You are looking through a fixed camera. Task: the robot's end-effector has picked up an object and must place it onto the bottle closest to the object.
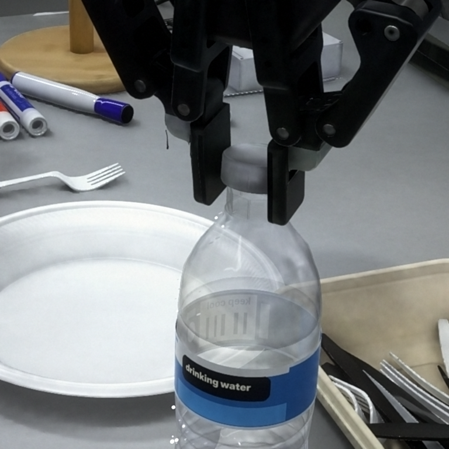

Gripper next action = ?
Tilt the object's back end 6° toward the viewer, pivoting on its lower end. Then slide it straight on.
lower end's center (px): (257, 182)
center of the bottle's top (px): (256, 188)
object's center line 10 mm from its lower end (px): (259, 158)
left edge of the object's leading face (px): (220, 178)
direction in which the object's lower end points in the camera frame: [-0.08, 0.92, 0.38]
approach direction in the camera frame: [-0.04, 0.88, 0.47]
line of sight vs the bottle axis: 64°
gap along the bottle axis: 3.0 mm
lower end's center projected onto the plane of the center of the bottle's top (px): (256, 188)
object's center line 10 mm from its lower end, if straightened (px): (258, 159)
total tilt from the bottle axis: 6°
